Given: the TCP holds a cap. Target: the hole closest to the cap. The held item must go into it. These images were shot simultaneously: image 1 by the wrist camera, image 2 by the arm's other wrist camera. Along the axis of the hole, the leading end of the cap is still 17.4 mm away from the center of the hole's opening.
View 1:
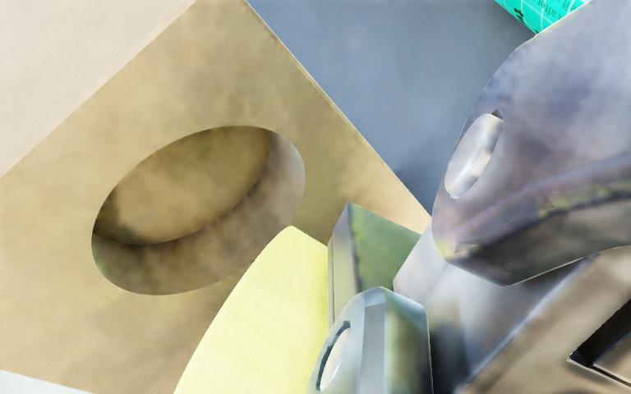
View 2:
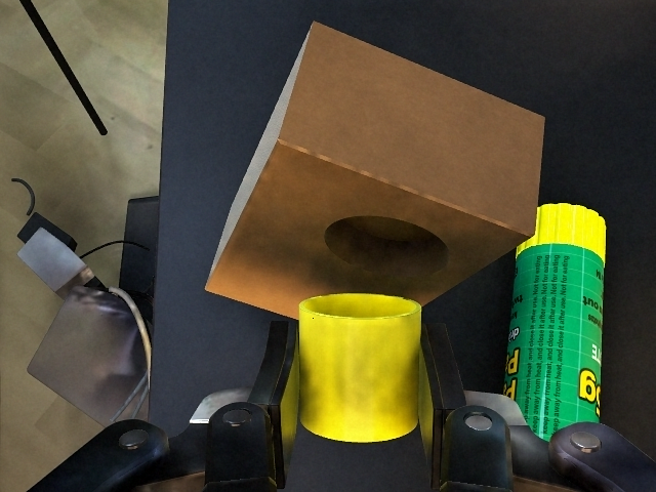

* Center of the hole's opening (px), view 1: (204, 216)
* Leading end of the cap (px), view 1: (233, 323)
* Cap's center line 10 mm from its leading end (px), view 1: (297, 364)
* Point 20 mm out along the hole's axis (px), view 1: (265, 320)
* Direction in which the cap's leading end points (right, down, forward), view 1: [-0.85, -0.50, 0.14]
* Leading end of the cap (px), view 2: (359, 304)
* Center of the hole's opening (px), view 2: (386, 248)
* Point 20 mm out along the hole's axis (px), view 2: (372, 319)
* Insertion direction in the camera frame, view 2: [0.21, -0.88, 0.43]
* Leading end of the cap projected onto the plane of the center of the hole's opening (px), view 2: (372, 243)
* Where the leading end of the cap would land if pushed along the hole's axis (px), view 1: (183, 233)
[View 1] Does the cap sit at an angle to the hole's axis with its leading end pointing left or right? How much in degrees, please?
Left, 28°
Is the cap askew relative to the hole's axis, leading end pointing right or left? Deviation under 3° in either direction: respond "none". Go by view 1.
Left
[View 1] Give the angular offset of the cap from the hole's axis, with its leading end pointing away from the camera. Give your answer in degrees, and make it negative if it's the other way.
-22
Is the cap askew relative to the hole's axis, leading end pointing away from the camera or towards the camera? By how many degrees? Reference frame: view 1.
Towards, 22°
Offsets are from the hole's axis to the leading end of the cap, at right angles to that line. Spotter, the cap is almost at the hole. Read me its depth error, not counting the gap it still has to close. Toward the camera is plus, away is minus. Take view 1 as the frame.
-1 mm
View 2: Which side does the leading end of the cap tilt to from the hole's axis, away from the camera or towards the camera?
Towards
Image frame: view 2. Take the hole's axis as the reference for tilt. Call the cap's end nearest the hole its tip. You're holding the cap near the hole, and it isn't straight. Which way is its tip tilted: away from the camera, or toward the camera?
toward
